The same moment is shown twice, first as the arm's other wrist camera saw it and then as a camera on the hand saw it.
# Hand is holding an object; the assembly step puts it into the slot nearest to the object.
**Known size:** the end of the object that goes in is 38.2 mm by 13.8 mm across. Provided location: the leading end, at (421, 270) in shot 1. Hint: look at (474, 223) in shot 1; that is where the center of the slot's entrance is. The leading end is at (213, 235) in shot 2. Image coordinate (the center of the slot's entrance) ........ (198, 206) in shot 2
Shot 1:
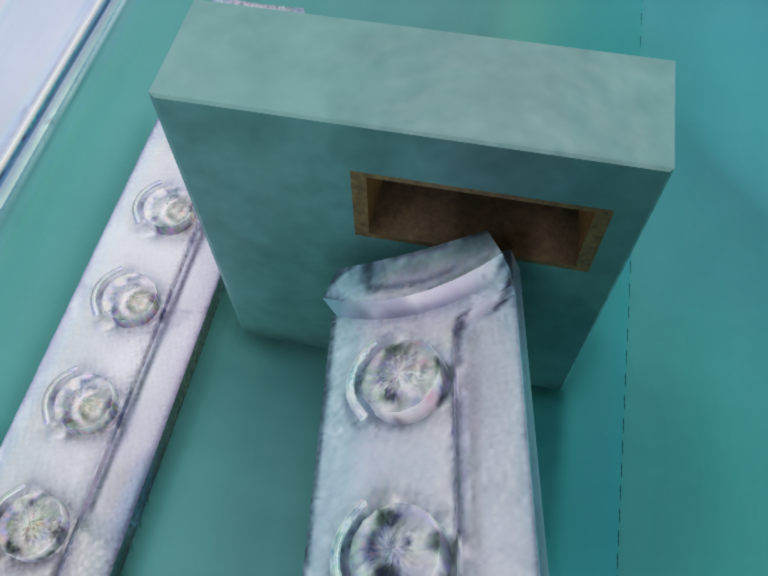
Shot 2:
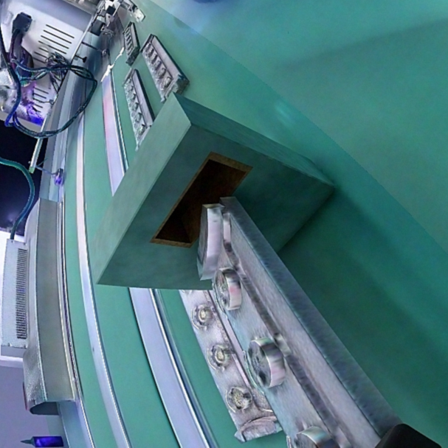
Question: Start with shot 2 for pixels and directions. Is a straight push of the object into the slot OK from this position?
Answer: Not yet. Swing the object's back end 13 degrees away from the camera, pivoting on its leading end. Twist it 24 degrees clockwise, as seen from its back end. Shift the object 15.0 mm towards the camera. Then guide it straight in.
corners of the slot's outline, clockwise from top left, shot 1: (366, 177), (595, 212), (574, 266), (369, 233)
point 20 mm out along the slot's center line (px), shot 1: (459, 310)
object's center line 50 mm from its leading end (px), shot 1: (418, 497)
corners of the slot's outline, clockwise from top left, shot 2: (209, 159), (246, 172), (191, 243), (154, 238)
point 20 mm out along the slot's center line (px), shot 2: (216, 244)
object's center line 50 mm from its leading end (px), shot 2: (263, 329)
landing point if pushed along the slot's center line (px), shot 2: (209, 226)
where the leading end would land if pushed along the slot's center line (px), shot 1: (426, 248)
